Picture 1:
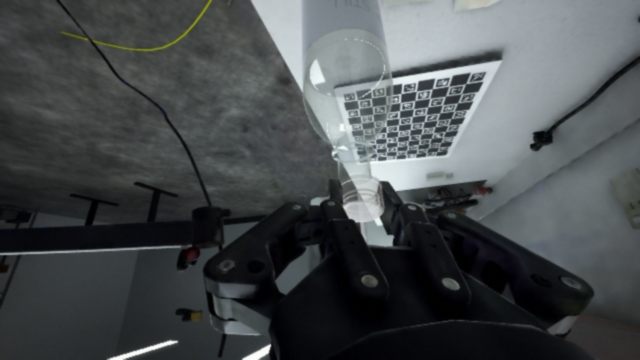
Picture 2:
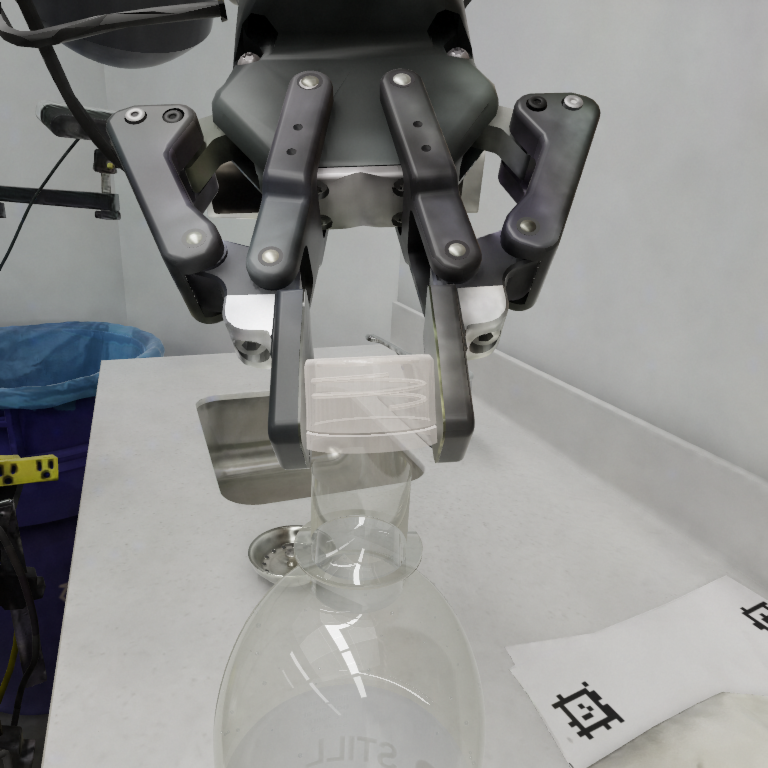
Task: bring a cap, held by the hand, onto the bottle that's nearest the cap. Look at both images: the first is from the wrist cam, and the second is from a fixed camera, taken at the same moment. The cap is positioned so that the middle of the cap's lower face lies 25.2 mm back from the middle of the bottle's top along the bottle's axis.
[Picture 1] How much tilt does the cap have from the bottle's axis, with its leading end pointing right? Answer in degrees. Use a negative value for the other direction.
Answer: 1

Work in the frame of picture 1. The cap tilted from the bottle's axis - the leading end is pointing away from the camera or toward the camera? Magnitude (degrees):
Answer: Away, 17°

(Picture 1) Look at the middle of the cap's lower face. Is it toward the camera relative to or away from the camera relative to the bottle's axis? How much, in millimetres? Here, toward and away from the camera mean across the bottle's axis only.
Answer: 0 mm

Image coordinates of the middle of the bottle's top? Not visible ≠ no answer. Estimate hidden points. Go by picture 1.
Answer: (352, 155)

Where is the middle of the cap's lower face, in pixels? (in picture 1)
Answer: (358, 187)

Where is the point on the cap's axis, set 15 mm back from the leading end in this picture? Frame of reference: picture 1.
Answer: (360, 206)

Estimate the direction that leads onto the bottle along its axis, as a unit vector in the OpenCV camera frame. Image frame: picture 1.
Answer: [-0.04, -0.93, 0.35]

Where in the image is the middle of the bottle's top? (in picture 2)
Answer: (358, 537)

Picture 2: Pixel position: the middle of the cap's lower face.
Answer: (371, 441)

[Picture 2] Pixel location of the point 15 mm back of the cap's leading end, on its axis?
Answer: (368, 376)

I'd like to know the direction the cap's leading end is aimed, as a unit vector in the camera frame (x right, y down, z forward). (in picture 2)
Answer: [0.04, 1.00, 0.05]

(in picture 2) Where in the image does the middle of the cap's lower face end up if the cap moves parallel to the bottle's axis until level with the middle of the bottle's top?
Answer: (367, 536)

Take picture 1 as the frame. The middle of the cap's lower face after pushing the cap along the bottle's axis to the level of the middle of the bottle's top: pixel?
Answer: (355, 155)

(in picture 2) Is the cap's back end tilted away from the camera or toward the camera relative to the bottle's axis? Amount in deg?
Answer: Away, 16°

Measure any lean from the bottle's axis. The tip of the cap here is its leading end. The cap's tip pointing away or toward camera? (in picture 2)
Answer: toward
